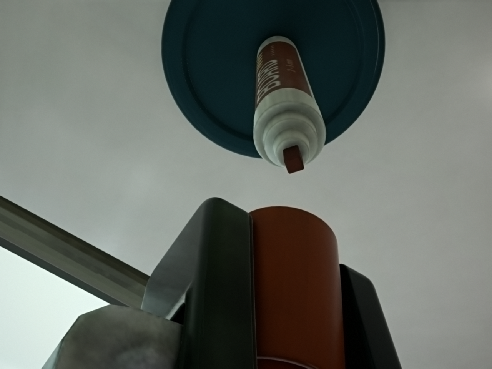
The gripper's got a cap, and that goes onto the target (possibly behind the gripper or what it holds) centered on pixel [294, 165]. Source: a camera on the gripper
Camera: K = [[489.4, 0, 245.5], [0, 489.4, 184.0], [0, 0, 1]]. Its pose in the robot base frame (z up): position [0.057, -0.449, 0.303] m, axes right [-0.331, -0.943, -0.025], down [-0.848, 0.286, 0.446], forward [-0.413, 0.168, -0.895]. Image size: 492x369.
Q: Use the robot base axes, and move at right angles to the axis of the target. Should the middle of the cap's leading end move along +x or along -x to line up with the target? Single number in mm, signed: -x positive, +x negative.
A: -1.2
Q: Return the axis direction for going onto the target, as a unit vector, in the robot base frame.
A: [0.00, 0.00, -1.00]
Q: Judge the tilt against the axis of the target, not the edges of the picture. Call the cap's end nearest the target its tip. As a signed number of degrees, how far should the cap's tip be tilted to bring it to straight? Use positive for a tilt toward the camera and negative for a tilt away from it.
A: -14°
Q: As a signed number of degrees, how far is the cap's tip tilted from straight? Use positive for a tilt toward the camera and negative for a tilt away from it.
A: +14°
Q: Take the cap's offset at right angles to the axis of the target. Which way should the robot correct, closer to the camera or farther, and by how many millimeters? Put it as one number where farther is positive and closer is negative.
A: -2.0 mm
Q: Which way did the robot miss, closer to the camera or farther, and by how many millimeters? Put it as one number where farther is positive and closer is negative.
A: +2.0 mm
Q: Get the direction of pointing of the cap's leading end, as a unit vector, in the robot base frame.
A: [0.21, -0.18, -0.96]
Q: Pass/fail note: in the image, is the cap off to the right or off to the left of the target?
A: Off to the left
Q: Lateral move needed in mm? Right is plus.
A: 3.8 mm
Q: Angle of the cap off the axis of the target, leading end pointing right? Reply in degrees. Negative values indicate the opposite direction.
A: 8
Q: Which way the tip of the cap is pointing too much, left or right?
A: It points too much to the right.
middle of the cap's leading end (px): [282, 244]
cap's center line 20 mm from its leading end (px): [272, 354]
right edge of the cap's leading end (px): [338, 244]
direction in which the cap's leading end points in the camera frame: [0.12, -0.65, 0.75]
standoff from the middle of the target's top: 26.8 mm
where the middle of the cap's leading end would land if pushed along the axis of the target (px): [277, 175]
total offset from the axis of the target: 4.3 mm
